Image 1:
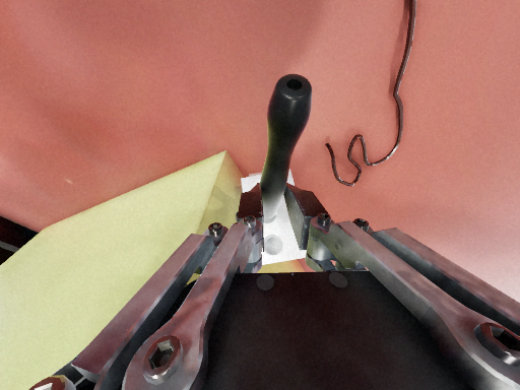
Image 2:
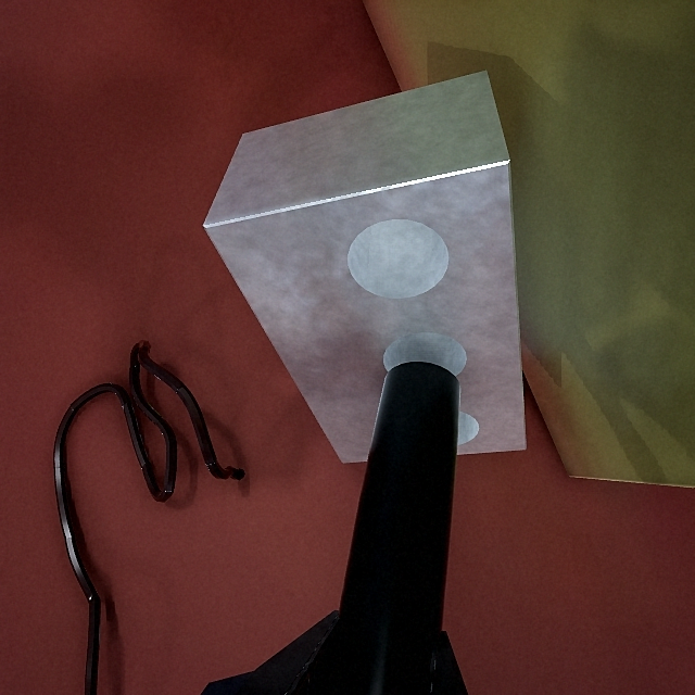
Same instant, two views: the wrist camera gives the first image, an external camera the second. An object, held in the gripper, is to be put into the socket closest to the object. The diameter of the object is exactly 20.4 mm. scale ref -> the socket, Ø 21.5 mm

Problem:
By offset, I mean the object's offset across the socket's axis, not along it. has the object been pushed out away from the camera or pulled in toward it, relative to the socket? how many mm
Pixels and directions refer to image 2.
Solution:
pushed out away from the camera, 3 mm
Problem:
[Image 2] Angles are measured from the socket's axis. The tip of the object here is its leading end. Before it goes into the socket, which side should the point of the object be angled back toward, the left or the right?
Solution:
It should be angled back toward the left.
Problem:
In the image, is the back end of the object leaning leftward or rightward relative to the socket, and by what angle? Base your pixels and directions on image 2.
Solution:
Leftward, 7°
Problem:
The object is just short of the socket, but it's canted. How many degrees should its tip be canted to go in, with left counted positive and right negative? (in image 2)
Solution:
+7°
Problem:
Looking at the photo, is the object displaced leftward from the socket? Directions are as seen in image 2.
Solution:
Yes
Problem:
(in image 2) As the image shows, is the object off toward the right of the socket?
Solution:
No
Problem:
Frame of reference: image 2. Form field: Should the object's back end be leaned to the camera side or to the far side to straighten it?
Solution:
The back end should be leaned 2° to the camera side.
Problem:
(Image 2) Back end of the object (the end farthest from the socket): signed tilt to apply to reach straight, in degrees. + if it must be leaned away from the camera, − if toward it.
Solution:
-2°
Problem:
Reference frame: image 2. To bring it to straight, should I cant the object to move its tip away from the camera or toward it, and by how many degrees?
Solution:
Tip away from the camera, 2°
